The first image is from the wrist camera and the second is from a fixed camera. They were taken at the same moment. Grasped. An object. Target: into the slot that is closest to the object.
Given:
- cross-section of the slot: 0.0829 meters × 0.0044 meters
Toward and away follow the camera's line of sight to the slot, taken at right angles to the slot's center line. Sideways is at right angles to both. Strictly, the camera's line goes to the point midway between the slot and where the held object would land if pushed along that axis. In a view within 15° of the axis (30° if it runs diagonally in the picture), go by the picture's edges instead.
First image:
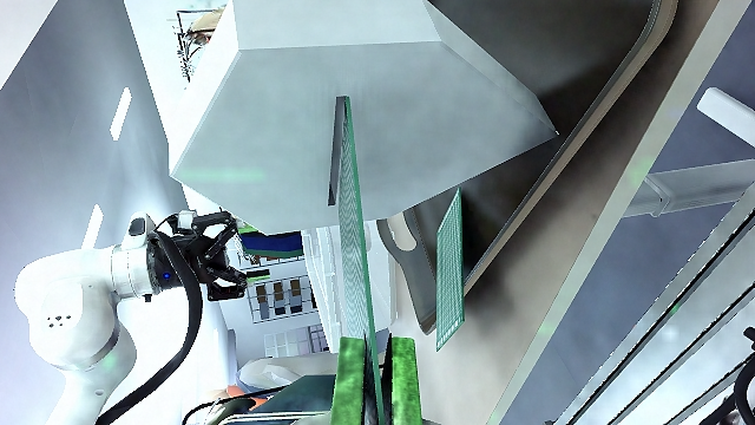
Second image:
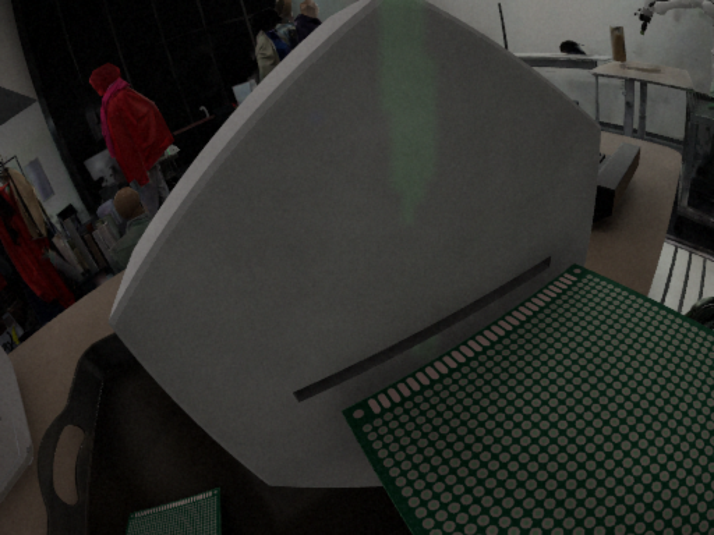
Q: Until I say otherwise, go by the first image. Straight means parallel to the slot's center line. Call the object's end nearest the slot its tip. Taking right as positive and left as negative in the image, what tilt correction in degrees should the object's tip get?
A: -7°
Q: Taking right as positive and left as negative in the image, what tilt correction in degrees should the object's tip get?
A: -7°
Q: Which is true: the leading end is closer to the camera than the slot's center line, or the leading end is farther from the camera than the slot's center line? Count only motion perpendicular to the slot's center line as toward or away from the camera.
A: Closer
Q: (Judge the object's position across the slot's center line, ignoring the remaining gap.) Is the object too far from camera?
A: No
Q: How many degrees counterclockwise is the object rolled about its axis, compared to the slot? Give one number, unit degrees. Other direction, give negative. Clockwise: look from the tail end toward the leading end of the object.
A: +1
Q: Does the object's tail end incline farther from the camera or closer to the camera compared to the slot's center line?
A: Closer
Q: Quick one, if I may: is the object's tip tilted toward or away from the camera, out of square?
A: Away
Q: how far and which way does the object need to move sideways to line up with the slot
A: 3.1 mm left
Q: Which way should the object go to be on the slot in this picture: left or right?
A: left
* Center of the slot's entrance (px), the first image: [335, 159]
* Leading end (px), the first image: [342, 160]
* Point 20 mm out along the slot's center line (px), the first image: [344, 192]
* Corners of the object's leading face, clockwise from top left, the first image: [345, 96], [349, 96], [341, 208], [338, 208]
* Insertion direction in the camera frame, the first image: [-0.24, -0.84, 0.49]
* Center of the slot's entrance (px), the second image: [444, 323]
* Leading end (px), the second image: [481, 331]
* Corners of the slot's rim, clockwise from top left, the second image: [292, 392], [551, 255], [549, 267], [298, 402]
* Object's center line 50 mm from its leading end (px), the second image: [642, 454]
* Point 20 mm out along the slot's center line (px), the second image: [494, 374]
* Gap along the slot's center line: 6.7 mm
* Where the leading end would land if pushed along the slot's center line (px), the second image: [466, 316]
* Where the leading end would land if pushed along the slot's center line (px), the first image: [340, 150]
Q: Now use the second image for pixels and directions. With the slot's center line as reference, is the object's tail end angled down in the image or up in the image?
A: Up
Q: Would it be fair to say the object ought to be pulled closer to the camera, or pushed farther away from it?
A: pulled
